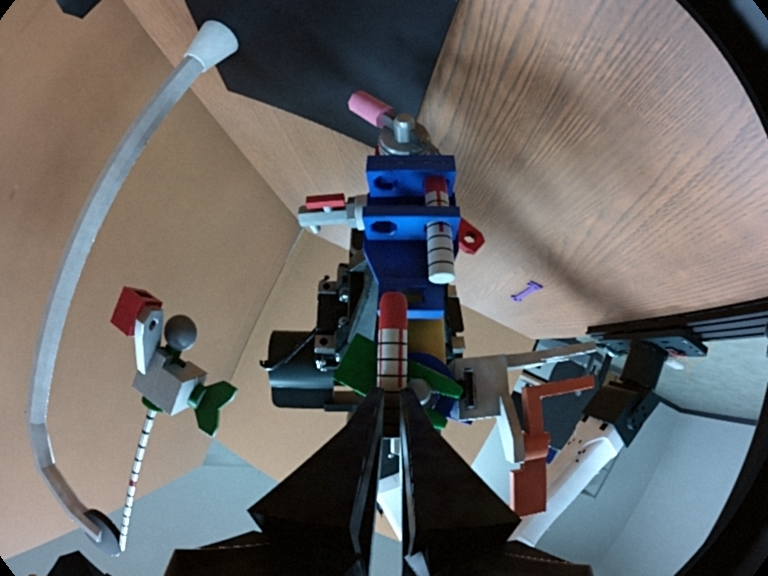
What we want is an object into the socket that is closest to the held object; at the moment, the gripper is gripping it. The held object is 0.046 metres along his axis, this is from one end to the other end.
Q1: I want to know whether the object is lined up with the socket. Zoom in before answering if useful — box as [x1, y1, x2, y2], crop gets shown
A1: [240, 170, 530, 460]
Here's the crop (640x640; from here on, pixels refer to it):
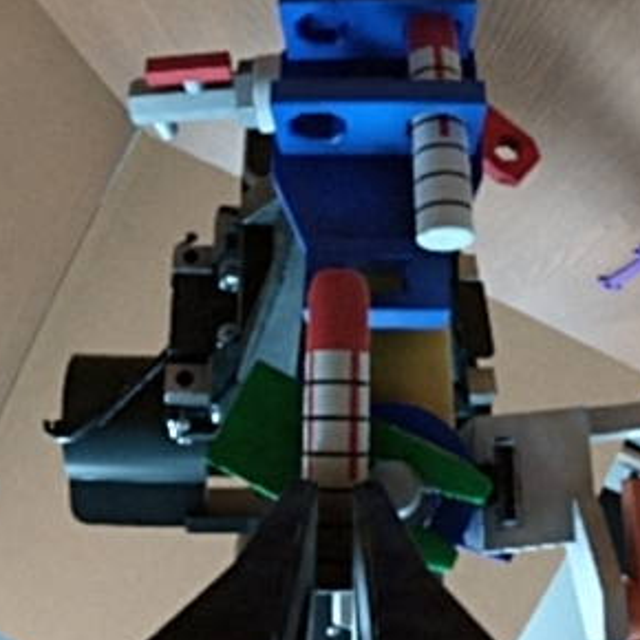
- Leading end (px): [338, 274]
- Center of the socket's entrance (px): [318, 128]
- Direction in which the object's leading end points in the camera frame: [0.02, -0.97, 0.26]
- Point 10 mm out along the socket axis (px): [317, 181]
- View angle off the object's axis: 76°
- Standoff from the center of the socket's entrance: 27.2 mm
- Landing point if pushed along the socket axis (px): [340, 115]
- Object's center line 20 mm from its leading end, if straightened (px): [336, 408]

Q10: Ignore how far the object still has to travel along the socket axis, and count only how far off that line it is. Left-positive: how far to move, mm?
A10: 3.7 mm

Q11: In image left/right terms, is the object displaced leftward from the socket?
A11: No

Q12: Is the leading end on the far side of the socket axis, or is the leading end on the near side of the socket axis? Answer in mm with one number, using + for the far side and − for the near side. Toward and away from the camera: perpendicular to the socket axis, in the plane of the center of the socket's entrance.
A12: -4.5

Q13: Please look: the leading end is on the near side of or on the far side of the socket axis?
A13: Near side

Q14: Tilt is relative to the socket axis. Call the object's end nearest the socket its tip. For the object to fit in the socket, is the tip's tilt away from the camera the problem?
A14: No

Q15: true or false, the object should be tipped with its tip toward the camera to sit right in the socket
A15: false
